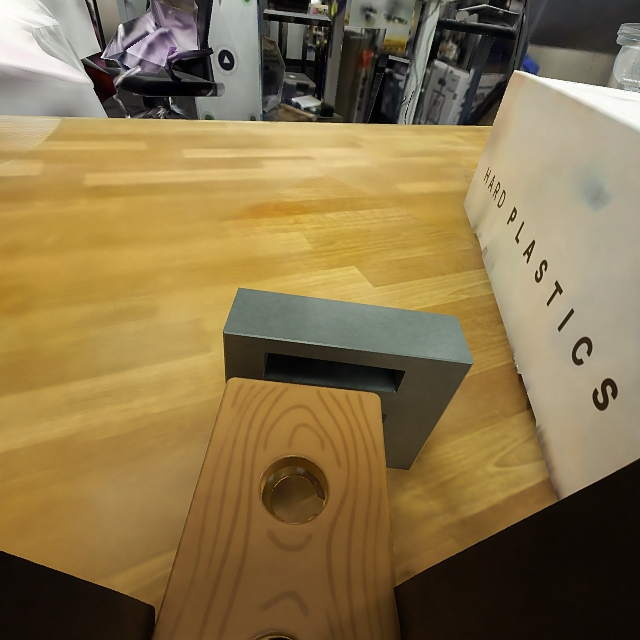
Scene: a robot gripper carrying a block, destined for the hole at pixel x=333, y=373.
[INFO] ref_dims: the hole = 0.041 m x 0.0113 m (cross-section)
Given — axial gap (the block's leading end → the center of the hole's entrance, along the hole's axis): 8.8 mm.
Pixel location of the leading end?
(303, 391)
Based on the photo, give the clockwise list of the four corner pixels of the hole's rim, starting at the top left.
(264, 352), (406, 369), (396, 393), (263, 378)
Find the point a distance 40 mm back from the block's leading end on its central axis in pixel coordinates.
(285, 562)
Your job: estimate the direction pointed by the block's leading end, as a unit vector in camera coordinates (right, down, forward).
[0.05, -0.69, 0.72]
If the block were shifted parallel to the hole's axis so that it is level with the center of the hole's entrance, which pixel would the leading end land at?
(305, 367)
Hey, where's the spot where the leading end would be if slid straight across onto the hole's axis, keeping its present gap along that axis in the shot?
(332, 398)
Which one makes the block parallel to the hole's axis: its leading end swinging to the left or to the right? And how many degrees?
Left, 1°
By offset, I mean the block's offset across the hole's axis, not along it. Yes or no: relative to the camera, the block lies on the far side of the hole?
No
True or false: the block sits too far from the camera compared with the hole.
False
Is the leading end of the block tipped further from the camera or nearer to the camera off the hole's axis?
Nearer
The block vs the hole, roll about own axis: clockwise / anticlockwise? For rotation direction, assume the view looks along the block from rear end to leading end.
Anticlockwise
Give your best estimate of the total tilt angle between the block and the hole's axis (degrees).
3°
